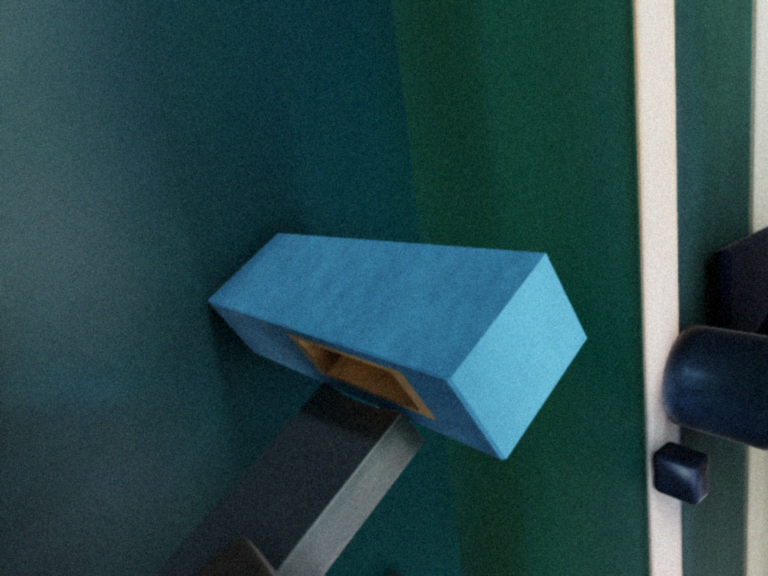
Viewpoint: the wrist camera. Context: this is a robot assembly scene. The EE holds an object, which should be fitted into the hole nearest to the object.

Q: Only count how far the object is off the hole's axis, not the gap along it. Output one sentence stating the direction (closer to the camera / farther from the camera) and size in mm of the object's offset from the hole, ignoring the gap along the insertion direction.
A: The object is 10.3 mm farther from the camera.
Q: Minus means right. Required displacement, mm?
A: 8.2 mm
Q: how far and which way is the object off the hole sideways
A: 8.2 mm right
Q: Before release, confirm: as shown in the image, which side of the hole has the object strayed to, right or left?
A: Right
